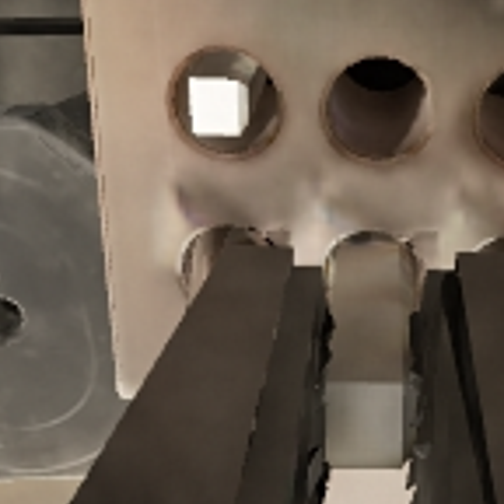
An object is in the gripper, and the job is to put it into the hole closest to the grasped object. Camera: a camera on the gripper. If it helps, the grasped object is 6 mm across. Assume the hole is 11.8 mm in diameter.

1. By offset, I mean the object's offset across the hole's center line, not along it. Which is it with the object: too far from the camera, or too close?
Too far from the camera, 3.9 mm.
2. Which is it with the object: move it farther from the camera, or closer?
Move it closer to the camera, 3.9 mm.
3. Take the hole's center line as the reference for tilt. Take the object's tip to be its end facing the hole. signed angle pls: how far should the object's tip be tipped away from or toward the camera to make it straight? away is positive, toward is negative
-5°
